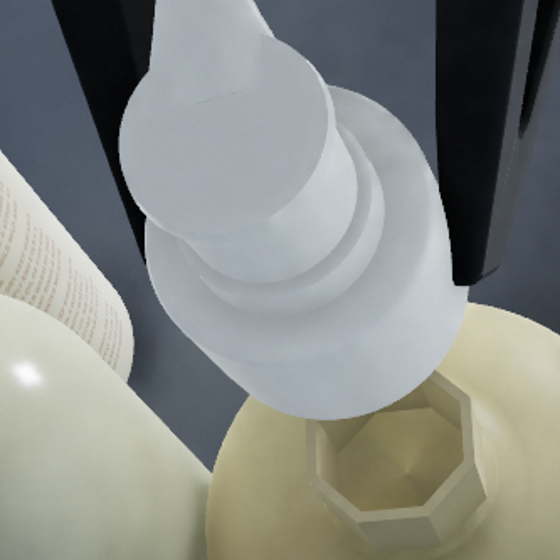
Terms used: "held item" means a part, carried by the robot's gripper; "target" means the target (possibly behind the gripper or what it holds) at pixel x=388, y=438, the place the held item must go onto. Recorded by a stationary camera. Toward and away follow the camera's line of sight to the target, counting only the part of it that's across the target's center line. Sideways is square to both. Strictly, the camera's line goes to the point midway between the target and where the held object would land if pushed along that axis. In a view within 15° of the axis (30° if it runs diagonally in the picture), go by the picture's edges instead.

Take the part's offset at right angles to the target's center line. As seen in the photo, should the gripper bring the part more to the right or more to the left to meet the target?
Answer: It should bring it more to the left.
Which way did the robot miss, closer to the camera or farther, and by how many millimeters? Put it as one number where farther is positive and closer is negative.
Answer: +4.3 mm
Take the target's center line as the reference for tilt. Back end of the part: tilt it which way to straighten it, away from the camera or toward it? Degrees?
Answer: Away from the camera, 5°
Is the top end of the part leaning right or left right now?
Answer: Left
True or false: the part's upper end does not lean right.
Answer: true
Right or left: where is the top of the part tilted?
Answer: left
